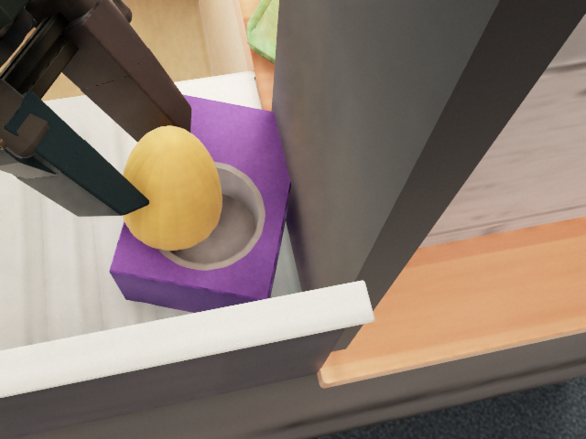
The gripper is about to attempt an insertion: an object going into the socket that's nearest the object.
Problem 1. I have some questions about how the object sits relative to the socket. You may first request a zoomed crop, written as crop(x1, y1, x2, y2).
crop(40, 70, 340, 370)
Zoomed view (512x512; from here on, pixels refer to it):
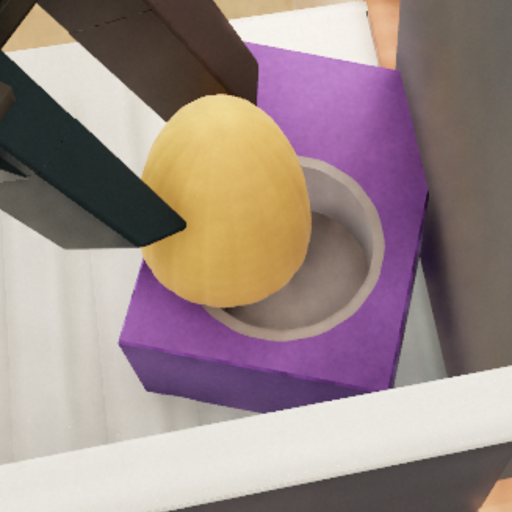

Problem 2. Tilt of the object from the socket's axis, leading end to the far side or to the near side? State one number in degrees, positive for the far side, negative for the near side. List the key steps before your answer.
If it were straight, the object would be seen about 24° from end-on
It's seen about 24° from end-on
Its rear end leans 24 - 24 = 0°
So: 0

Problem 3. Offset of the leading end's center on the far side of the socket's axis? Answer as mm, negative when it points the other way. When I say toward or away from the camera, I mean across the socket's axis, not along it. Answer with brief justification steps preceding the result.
Leading end at (225, 229), socket at (283, 244)
Gap along the axis ≈ 4.8 mm
Pushed straight in, it lands at (227, 239)
Its miss has a component of 15.6 px to the far side
Scale that way ≈ 4.69 px/mm
Offset = 15.6 / 4.69 = 3.3 mm
So: 3.3

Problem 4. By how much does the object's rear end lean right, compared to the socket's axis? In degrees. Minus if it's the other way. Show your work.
Leading end at (225, 229)
30 mm back along its center line: (222, 156)
If it were straight, that would be at (208, 160)
The difference has a component of 13.9 px right
At about 6.01 px/mm, that's 13.9 / 6.01 = 2.3 mm
Its rear end leans asin(2.3 / 30) = 4° that way, so its leading end points left
So: 4

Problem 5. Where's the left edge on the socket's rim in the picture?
(193, 261)

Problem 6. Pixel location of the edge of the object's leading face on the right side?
(309, 217)

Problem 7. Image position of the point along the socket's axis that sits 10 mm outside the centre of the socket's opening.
(280, 224)

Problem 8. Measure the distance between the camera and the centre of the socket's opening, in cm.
23.3 cm

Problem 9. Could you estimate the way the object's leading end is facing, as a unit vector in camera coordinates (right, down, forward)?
[-0.14, 0.39, 0.91]

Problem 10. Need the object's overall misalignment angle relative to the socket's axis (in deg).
4°
